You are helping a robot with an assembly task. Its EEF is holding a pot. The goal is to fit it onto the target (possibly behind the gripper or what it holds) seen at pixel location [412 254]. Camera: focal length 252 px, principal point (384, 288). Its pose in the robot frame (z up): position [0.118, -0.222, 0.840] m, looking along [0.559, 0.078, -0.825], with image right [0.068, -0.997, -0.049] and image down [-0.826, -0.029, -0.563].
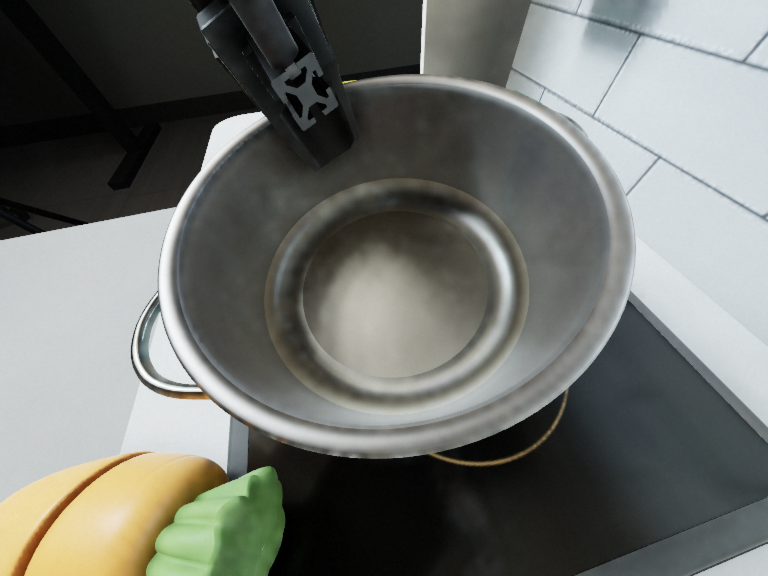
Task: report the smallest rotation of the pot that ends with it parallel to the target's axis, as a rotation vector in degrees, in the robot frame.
[3, 8, 0]
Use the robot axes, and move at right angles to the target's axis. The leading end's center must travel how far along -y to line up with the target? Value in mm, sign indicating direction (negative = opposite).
10.3
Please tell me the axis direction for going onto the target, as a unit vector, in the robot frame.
[0.00, 0.00, -1.00]
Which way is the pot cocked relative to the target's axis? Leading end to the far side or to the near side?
Far side
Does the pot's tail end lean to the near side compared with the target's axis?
Yes
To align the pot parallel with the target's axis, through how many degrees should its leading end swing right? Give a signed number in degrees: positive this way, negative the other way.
-3.2
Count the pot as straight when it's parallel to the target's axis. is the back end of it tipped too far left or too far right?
left
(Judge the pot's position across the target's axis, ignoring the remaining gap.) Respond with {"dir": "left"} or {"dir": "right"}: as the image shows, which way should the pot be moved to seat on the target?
{"dir": "right"}
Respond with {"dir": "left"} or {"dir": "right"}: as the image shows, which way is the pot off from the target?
{"dir": "left"}
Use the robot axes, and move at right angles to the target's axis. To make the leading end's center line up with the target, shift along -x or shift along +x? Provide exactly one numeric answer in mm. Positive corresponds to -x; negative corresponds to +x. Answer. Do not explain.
-30.9
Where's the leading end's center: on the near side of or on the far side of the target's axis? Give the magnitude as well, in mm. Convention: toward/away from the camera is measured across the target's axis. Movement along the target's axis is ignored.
30.9 mm to the near side
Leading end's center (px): (391, 281)
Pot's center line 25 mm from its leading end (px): (385, 250)
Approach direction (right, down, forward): [0.05, 0.56, 0.83]
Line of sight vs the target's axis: 41.9°
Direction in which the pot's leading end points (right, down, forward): [0.11, 0.44, 0.89]
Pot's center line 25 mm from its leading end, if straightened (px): (390, 243)
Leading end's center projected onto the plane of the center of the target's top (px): (392, 299)
